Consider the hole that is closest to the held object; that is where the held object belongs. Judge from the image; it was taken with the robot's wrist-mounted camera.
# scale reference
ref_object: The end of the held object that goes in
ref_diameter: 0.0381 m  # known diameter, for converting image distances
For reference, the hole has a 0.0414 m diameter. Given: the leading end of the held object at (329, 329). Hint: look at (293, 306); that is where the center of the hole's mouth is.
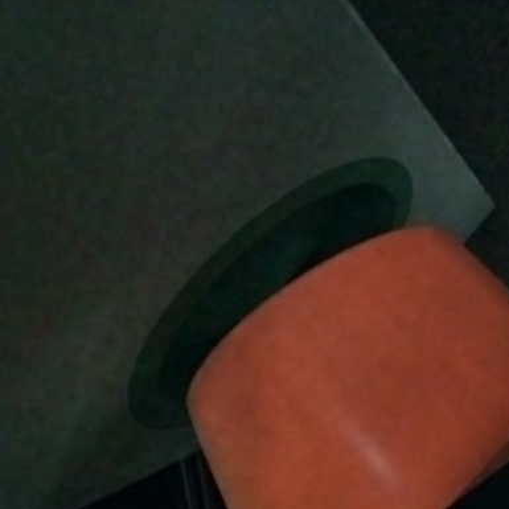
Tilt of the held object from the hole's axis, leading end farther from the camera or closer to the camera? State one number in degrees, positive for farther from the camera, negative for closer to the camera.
+3
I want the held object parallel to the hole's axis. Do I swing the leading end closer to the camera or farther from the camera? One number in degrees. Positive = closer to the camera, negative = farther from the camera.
+3
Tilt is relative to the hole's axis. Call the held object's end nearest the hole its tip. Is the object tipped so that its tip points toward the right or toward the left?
Its tip points toward the right.
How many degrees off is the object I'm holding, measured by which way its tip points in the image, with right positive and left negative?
10°
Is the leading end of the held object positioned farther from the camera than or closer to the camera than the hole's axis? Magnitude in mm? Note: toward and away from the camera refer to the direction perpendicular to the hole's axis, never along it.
7.6 mm closer
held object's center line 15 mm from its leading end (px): (402, 436)
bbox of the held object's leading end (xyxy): [183, 221, 451, 417]
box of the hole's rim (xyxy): [158, 183, 396, 410]
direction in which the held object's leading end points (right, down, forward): [-0.56, -0.77, 0.31]
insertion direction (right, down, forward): [-0.70, -0.67, 0.25]
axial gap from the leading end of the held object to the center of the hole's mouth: 8.2 mm
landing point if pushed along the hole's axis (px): (285, 284)
